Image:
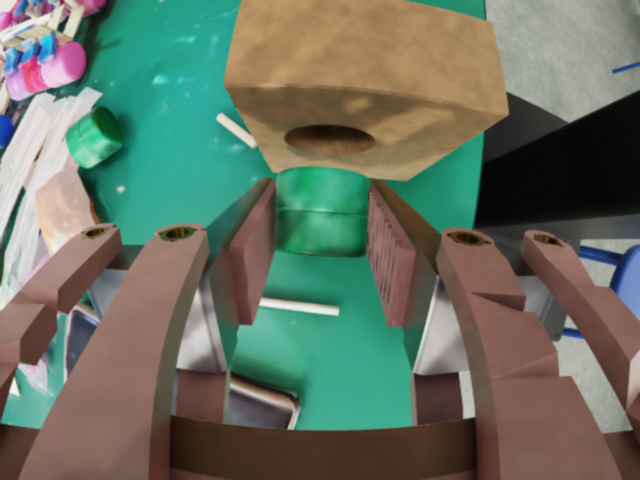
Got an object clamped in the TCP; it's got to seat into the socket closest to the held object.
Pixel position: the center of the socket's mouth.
(329, 141)

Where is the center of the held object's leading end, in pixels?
(323, 176)

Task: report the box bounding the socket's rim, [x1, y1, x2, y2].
[283, 124, 376, 154]

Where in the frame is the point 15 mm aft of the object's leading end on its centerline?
(320, 219)

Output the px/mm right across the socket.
2.7

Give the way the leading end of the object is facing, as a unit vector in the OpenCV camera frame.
[0.07, -1.00, -0.01]

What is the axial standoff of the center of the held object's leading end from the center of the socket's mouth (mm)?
14.5

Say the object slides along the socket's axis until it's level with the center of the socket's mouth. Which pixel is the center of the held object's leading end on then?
(325, 136)

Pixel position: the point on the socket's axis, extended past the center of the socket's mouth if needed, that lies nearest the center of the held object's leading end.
(327, 179)

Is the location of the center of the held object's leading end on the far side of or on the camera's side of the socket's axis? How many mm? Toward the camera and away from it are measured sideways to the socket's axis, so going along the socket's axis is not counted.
5.6 mm to the camera's side

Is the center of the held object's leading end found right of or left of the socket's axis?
left

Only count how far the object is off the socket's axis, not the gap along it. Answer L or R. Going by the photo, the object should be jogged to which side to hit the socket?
R
